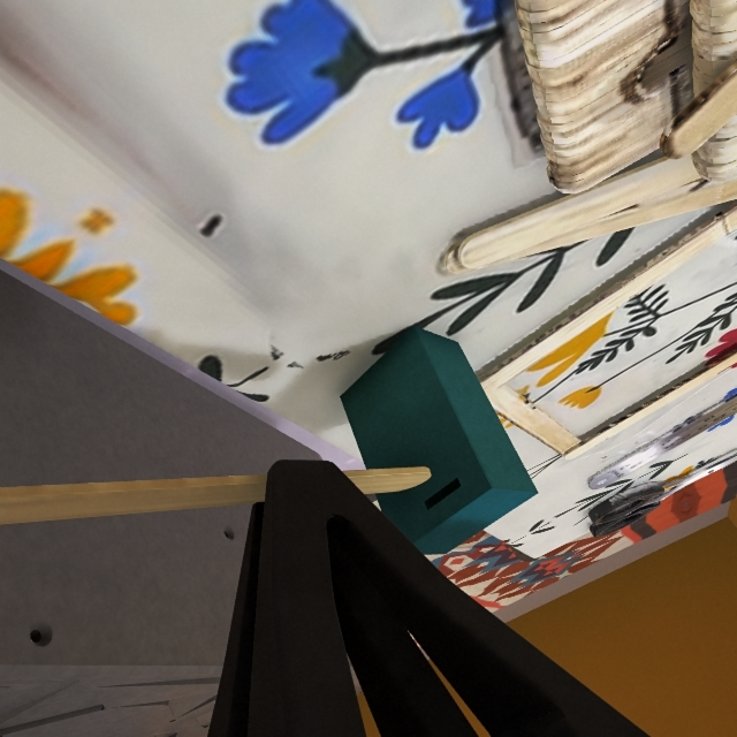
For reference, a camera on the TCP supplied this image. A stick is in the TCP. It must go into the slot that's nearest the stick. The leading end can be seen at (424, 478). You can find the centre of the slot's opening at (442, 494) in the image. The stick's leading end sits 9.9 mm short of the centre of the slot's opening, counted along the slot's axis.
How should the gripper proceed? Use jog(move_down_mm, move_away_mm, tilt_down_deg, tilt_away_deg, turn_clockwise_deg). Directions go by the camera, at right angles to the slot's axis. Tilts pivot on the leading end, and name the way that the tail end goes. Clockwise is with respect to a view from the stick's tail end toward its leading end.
jog(3.5, 1.8, -7, -4, -8)
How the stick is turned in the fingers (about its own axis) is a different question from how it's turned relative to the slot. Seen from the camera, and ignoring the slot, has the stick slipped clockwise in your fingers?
Yes
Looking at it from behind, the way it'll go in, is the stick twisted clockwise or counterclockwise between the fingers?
clockwise
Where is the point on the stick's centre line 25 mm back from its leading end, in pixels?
(345, 483)
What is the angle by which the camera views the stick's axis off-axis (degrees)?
44.9°
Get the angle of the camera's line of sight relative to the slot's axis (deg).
38.5°
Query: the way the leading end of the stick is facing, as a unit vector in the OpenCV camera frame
[0.77, 0.07, 0.64]
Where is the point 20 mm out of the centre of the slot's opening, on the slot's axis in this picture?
(390, 489)
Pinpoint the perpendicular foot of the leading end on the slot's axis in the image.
(417, 492)
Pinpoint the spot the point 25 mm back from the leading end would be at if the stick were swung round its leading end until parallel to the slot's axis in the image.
(351, 470)
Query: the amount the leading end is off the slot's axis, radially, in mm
3.9 mm
